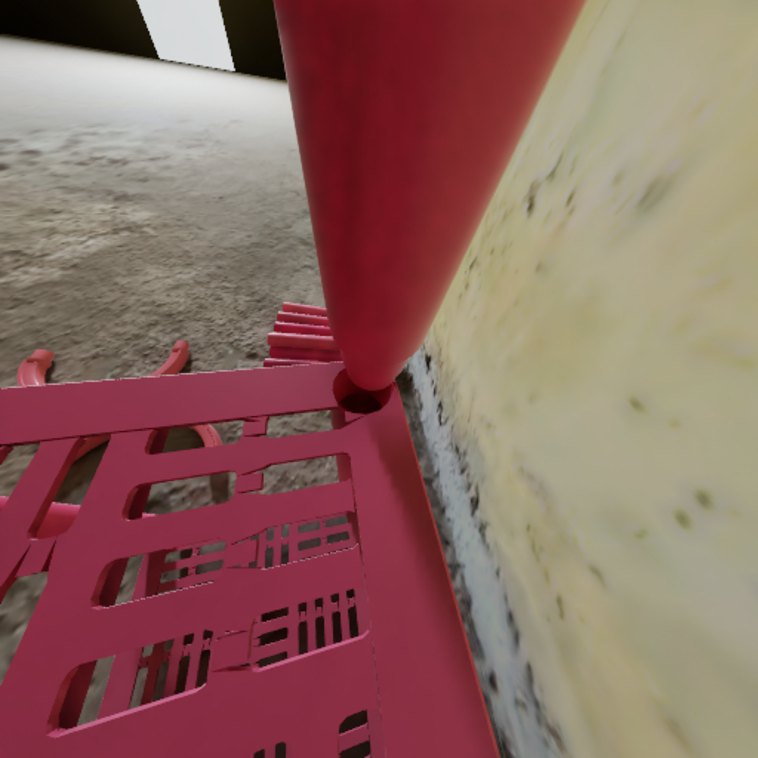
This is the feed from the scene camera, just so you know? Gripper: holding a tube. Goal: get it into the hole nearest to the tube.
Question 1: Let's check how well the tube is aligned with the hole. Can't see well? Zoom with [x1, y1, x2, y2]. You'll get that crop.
[140, 160, 570, 590]
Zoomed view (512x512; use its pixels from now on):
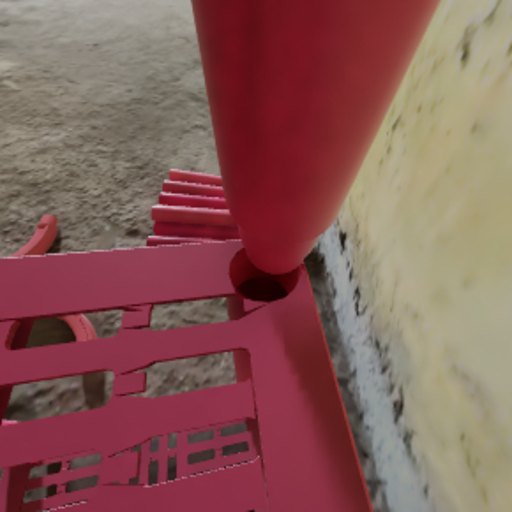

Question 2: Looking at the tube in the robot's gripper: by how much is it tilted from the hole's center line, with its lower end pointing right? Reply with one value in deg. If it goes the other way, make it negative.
+1

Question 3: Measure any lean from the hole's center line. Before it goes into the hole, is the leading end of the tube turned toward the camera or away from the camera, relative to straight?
away

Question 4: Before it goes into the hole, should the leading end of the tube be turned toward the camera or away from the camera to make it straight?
toward

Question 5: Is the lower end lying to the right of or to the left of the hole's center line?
Right

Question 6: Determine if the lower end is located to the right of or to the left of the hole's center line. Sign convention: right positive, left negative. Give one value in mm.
+2.4

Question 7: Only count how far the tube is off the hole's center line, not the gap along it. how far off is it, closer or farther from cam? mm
farther, 4.5 mm

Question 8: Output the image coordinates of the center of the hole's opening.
(264, 270)

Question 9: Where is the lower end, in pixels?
(276, 245)

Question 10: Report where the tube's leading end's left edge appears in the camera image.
(245, 241)

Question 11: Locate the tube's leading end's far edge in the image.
(279, 219)

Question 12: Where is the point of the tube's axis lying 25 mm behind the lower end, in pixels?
(284, 191)

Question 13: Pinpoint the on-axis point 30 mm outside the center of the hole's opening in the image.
(273, 196)

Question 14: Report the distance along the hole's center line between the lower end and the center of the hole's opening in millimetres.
7.2 mm

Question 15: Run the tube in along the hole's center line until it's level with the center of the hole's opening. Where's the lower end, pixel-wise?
(274, 259)
